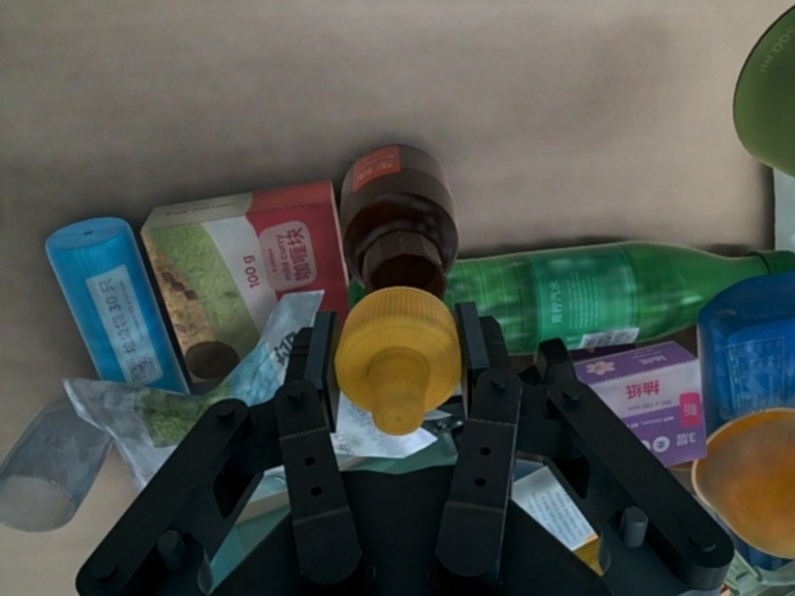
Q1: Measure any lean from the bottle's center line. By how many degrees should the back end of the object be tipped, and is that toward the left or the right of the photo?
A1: 4°, toward the right.
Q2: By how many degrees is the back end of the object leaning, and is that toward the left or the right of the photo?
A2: 4°, toward the left.
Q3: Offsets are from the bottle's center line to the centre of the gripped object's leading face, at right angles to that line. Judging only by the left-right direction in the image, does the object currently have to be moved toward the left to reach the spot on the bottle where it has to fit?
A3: No
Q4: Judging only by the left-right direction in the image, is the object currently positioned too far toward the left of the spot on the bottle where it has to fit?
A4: Yes
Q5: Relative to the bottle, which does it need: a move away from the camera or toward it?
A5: away
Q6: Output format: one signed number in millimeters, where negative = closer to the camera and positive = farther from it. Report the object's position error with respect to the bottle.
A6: -12.5
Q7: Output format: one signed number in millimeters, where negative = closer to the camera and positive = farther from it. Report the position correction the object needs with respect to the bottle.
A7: 12.5
